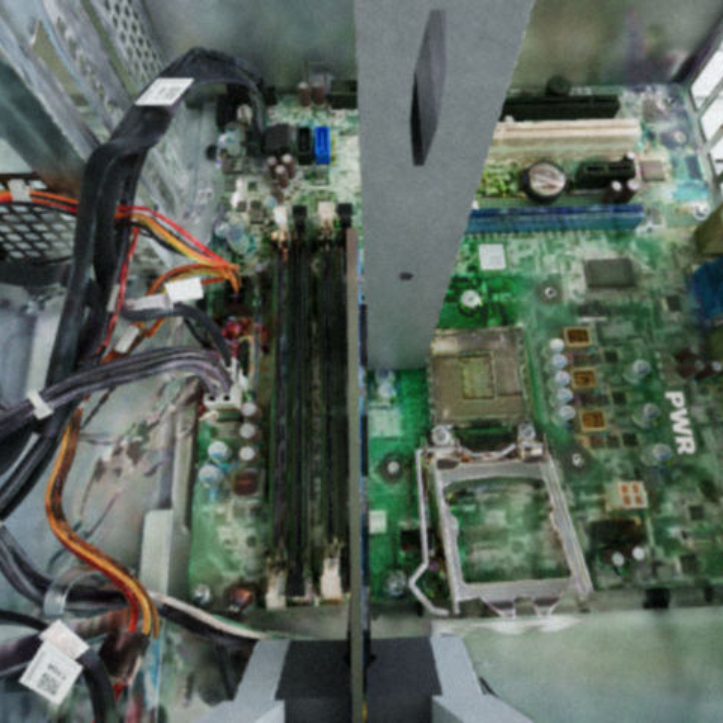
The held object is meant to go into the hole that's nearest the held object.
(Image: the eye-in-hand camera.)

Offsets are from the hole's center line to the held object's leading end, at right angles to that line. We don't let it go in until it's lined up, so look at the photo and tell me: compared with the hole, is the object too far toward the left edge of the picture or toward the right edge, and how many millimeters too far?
Toward the left edge, 12.4 mm
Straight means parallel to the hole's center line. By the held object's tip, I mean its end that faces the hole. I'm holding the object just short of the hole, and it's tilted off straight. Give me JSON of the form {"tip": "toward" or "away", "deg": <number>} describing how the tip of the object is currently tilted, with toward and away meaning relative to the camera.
{"tip": "toward", "deg": 19}
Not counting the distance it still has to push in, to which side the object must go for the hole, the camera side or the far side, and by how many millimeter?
To the far side, 1.9 mm.
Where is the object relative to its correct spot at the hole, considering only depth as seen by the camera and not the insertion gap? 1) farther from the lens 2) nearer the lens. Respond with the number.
2
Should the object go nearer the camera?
No
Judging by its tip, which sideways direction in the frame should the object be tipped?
Left
